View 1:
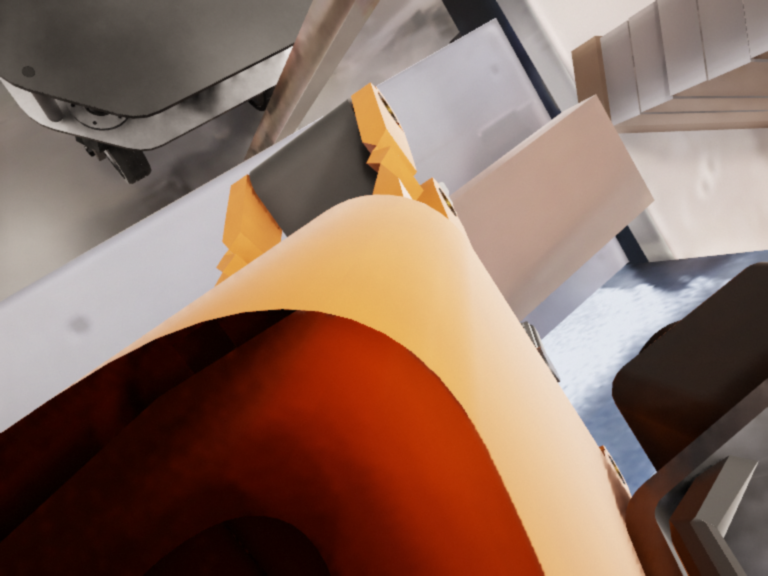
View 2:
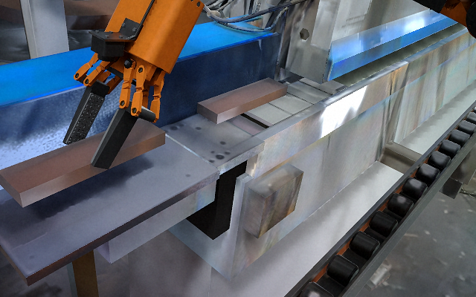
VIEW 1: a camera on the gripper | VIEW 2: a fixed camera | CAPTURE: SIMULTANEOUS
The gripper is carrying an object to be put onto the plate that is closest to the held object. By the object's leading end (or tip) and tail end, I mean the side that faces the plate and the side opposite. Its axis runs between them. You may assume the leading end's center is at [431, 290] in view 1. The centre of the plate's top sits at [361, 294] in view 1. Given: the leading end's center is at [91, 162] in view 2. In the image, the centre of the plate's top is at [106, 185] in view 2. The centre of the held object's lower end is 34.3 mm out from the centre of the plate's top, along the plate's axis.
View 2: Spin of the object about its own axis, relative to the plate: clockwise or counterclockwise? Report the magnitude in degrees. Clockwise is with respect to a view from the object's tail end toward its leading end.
1° counterclockwise

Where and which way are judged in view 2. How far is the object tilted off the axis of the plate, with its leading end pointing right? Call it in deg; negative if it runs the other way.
0

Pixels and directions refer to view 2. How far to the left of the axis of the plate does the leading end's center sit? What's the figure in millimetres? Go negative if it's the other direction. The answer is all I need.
13.5

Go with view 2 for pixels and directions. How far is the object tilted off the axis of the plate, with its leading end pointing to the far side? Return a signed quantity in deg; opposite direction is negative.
0

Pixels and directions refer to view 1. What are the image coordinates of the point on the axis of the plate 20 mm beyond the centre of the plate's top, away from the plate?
[379, 292]

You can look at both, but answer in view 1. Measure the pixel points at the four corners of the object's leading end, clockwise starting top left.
[165, 406], [563, 111], [618, 208], [260, 523]

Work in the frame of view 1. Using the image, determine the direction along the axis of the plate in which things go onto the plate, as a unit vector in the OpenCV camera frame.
[-0.36, 0.04, 0.93]

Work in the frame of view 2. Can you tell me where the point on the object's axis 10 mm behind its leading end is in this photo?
[90, 154]

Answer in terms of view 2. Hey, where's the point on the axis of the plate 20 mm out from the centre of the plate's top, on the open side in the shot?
[105, 171]

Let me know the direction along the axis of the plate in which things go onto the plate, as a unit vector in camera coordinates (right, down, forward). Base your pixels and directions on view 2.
[-0.11, 0.83, 0.55]

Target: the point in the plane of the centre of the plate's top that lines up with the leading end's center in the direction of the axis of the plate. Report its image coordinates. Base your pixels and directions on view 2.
[94, 186]

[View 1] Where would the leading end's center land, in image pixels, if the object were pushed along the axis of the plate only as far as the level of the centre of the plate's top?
[393, 293]
